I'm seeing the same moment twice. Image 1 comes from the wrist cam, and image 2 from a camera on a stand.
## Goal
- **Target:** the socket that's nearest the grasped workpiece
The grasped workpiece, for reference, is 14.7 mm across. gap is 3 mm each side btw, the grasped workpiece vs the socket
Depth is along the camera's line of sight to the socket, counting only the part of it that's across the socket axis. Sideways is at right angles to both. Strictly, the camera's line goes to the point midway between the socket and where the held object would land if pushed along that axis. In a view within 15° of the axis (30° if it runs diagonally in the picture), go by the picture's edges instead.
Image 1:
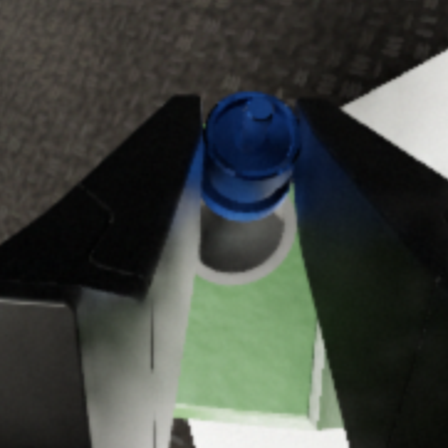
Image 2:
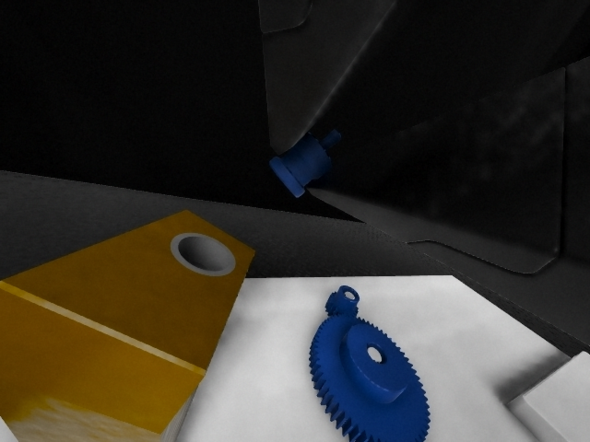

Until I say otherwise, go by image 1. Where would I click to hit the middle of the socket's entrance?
(234, 226)
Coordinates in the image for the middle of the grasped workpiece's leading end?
(242, 177)
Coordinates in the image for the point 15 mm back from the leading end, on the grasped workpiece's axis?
(253, 133)
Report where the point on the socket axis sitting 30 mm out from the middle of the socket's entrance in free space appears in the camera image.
(204, 164)
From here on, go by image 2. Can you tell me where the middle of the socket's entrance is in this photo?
(206, 252)
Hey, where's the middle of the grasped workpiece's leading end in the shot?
(283, 180)
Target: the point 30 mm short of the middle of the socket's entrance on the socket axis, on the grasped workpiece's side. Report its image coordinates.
(244, 191)
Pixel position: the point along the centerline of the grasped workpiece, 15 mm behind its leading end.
(319, 149)
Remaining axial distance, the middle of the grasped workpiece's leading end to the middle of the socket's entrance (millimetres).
41.7 mm
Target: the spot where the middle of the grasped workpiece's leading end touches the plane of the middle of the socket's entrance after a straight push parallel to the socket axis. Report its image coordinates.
(220, 274)
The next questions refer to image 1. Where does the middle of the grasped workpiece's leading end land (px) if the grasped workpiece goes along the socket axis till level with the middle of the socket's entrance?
(277, 262)
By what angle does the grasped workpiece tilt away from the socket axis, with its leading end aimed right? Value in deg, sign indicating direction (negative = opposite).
-13
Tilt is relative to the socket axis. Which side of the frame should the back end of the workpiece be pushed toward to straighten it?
Left
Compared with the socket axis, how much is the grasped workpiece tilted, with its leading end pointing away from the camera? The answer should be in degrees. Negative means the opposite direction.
8
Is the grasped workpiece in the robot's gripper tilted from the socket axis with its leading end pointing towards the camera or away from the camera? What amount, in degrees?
8° away
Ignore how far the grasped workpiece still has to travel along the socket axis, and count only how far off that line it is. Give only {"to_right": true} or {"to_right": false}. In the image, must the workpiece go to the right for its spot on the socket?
{"to_right": false}
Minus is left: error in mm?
4.8 mm
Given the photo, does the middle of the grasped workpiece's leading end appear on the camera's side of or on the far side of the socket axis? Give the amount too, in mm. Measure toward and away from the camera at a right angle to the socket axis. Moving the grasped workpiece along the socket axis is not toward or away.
11.1 mm to the camera's side
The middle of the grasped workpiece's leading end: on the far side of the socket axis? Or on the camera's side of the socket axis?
camera's side
